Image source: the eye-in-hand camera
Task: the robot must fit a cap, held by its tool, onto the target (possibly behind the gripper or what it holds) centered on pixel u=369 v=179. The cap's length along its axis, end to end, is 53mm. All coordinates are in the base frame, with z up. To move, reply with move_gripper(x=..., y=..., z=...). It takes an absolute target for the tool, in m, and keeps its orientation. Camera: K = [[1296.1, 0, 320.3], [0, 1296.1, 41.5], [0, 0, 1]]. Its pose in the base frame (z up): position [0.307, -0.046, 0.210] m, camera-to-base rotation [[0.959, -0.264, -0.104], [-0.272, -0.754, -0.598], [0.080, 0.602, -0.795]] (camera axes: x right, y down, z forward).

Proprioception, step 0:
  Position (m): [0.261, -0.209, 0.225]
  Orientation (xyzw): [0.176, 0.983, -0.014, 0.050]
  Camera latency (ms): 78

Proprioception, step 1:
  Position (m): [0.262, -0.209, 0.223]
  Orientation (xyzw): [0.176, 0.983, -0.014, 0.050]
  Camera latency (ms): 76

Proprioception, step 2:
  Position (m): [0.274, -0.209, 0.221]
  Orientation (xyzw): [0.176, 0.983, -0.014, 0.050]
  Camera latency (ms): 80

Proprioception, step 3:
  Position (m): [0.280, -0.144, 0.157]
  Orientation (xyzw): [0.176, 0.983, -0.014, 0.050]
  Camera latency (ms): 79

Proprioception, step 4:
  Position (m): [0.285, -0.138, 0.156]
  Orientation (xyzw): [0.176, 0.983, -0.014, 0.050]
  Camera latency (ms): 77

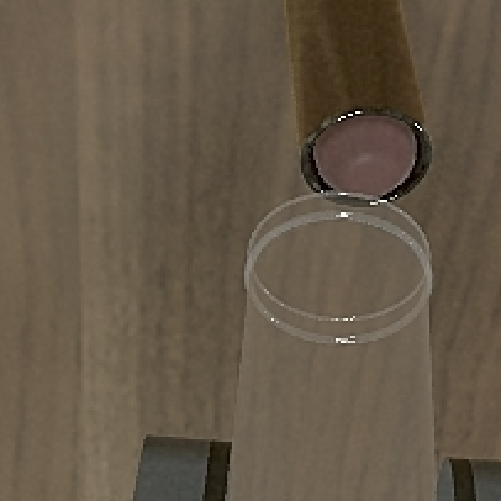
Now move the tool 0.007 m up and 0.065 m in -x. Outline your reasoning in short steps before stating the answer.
Now at [0.285, -0.138, 0.156]
Move by [-0.065, 0.000, 0.007]
x: 0.285 - 0.065 = 0.220
y: -0.138 + 0.000 = -0.138
z: 0.156 + 0.007 = 0.163
Final answer: move_gripper(x=0.220, y=-0.138, z=0.163)

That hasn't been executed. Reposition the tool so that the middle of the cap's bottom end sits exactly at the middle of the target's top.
move_gripper(x=0.289, y=-0.143, z=0.141)
